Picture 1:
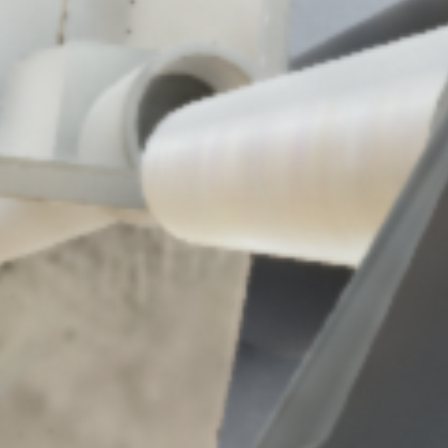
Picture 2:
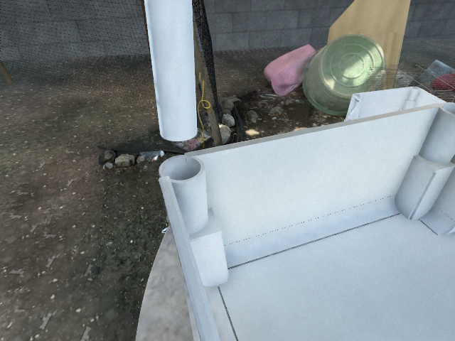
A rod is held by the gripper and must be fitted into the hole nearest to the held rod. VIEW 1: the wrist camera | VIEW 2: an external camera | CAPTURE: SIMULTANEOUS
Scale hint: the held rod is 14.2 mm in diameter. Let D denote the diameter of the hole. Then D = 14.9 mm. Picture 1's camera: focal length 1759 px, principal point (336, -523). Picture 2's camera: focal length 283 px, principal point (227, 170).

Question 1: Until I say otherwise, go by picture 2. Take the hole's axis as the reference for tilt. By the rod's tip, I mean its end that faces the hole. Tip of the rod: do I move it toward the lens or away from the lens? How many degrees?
Away from the lens, 5°
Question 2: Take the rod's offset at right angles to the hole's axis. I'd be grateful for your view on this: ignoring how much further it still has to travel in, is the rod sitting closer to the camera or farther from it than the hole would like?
farther
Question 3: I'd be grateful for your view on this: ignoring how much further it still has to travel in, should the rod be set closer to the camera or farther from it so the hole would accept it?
closer
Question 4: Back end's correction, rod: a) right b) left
b
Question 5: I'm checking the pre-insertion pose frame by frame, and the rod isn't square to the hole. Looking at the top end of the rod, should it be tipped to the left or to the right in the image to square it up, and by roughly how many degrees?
To the left, about 2°
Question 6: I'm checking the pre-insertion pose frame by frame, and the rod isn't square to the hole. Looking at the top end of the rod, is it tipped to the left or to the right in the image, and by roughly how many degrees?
To the right, about 2°
